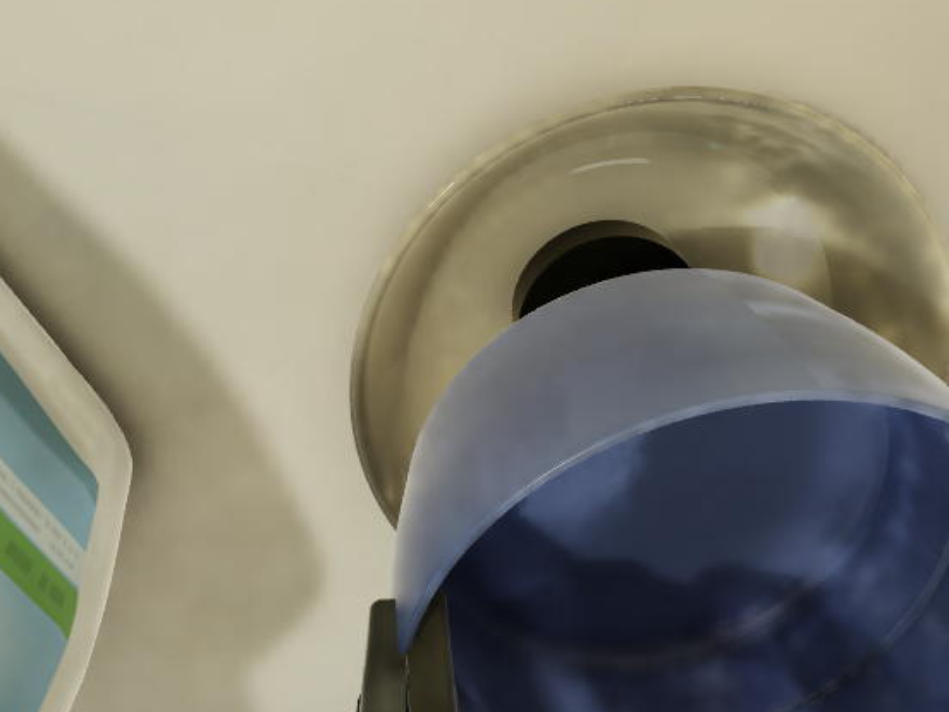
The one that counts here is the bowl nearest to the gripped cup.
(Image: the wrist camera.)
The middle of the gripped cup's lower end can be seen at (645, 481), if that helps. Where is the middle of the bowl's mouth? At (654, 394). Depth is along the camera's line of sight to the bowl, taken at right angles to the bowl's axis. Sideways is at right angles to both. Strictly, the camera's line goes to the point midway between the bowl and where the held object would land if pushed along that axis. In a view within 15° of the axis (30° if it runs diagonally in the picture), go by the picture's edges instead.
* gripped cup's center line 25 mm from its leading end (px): (683, 566)
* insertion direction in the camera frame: [-0.02, -0.44, 0.90]
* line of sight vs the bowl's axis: 30.7°
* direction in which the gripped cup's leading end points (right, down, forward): [-0.07, -0.51, 0.85]
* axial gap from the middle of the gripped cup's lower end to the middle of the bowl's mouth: 38.6 mm
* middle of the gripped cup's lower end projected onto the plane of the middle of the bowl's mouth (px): (605, 393)
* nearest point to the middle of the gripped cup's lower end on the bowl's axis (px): (701, 482)
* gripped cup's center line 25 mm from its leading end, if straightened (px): (678, 556)
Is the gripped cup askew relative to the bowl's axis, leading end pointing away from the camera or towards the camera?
towards
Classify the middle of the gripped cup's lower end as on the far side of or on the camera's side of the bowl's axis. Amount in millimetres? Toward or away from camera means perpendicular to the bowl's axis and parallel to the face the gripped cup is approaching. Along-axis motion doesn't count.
5.8 mm to the camera's side
